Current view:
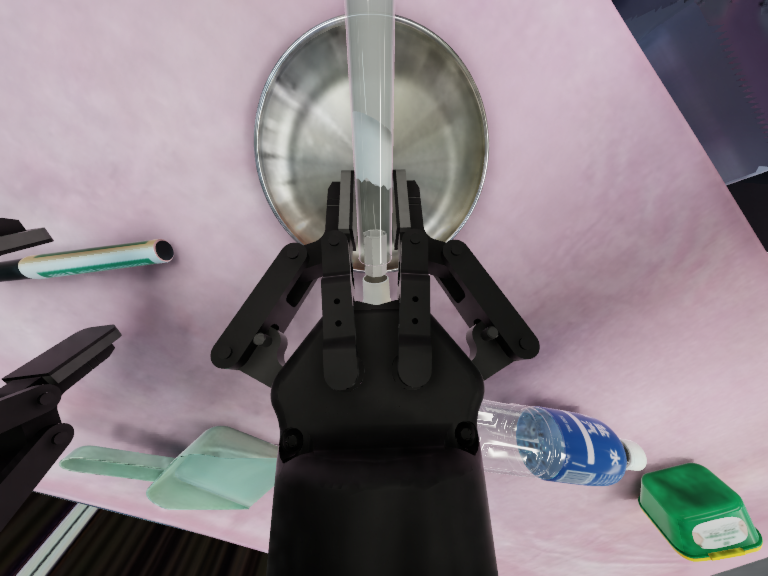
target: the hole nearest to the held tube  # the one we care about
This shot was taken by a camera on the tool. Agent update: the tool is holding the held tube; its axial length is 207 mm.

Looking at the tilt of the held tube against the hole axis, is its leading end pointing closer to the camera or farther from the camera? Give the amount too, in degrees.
Farther, 5 degrees
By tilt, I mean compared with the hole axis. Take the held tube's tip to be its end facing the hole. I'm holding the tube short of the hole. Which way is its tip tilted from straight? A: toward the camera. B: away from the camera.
B
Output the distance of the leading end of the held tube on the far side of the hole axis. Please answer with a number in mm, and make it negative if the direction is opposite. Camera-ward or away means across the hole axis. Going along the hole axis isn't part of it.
-6.8
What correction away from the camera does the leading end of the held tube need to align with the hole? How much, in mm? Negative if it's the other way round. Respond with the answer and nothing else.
6.8
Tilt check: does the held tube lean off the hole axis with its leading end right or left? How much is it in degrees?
Left, 2 degrees
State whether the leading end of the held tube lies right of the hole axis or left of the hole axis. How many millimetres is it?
Right, 0.2 mm
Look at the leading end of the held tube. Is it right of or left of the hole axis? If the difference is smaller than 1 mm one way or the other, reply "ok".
ok
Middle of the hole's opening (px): (375, 278)
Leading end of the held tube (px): (375, 271)
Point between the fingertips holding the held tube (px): (374, 192)
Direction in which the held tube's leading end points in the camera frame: [0.00, 0.84, 0.54]
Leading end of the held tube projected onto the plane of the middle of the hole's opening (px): (376, 282)
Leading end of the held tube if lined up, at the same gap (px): (375, 267)
